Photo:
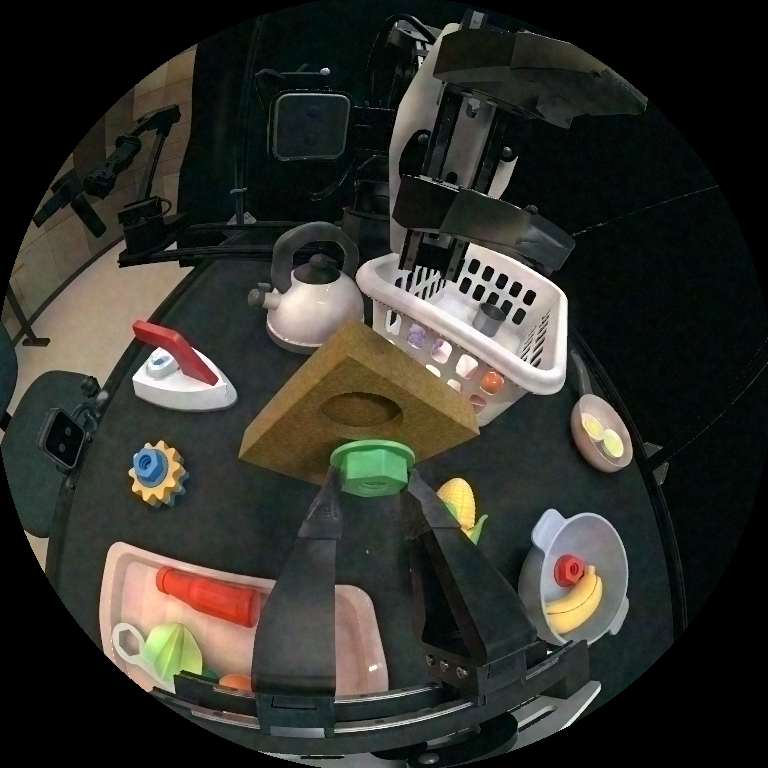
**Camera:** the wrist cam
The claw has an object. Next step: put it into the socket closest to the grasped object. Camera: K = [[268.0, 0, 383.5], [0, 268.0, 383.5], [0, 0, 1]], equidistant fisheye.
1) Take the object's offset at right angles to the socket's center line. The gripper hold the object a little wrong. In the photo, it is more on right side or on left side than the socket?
Right side
